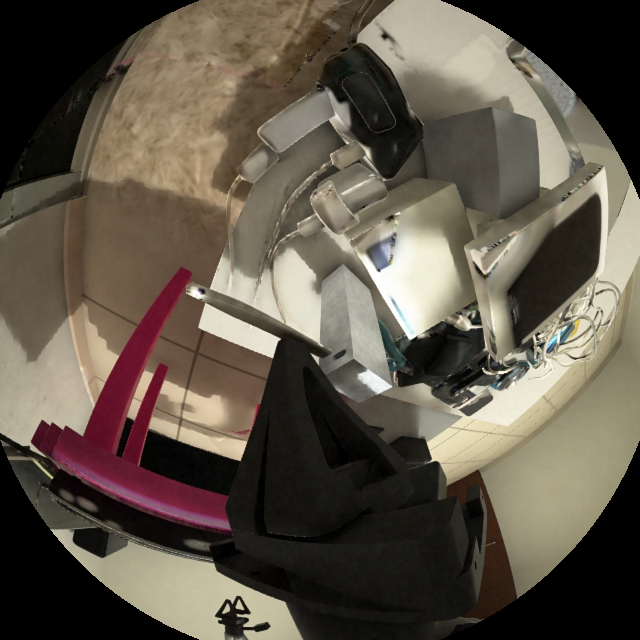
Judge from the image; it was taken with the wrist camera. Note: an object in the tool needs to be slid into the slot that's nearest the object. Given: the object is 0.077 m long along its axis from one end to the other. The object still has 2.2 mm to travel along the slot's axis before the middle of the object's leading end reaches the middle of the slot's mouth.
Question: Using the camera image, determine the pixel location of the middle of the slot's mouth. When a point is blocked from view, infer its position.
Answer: (339, 355)

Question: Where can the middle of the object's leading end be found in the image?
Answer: (328, 354)

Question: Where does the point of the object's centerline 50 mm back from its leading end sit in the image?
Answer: (242, 313)

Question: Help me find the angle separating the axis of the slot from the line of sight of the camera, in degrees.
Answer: 55.1°

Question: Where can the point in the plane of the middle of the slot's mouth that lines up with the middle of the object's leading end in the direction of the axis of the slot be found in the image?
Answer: (330, 356)

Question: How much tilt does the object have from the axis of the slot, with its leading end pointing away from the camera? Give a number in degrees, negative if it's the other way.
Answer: +4.8

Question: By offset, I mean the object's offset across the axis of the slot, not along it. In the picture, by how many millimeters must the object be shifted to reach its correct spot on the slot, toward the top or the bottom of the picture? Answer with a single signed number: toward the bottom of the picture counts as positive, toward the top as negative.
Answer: -3 mm

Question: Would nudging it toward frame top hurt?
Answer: No

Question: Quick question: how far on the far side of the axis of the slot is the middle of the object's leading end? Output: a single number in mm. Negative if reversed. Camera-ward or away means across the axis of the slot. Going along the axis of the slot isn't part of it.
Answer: +6

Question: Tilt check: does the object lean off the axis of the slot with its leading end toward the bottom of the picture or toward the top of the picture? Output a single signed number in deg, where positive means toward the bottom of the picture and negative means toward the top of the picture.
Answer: -7.7

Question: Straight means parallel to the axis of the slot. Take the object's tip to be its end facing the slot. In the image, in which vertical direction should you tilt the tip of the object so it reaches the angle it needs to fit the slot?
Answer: Down
